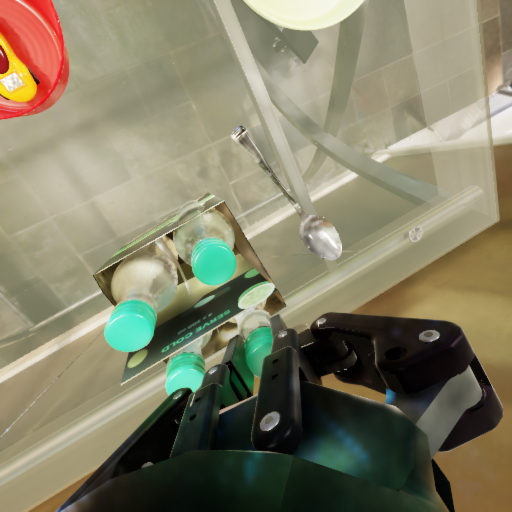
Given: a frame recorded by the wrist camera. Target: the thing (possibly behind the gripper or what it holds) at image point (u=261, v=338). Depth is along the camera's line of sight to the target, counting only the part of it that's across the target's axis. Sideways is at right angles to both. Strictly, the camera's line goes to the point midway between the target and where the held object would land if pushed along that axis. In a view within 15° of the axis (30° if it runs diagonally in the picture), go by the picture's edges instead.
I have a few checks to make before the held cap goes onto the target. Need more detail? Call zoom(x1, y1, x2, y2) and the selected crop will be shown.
zoom(210, 280, 310, 380)
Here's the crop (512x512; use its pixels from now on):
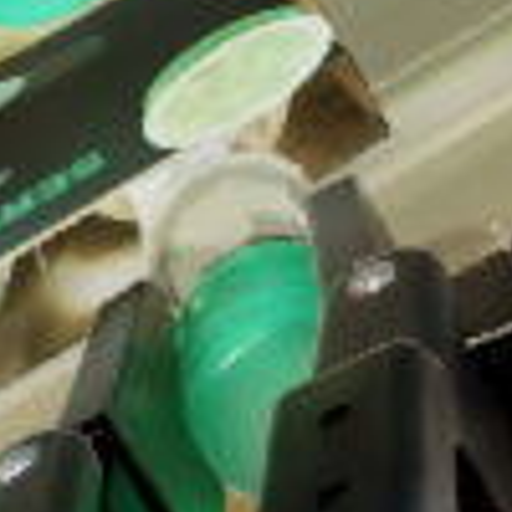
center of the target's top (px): [265, 301]
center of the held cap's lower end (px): [277, 328]
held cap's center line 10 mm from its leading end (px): [287, 380]
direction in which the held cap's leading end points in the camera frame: [-0.09, -0.28, 0.96]
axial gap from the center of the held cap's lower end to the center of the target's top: 5.1 mm
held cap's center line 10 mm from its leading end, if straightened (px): [301, 378]
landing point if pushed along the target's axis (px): [265, 305]

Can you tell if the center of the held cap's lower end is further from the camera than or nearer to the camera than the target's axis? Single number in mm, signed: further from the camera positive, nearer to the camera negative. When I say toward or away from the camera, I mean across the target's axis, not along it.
0.4

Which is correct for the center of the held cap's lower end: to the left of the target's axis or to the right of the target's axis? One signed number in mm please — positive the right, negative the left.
-0.2

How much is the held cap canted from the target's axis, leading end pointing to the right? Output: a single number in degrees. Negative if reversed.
9

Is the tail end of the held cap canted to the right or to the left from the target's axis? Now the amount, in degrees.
left, 9°

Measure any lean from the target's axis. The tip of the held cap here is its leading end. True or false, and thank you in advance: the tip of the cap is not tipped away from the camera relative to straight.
False

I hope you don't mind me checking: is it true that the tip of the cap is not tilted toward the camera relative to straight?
Yes
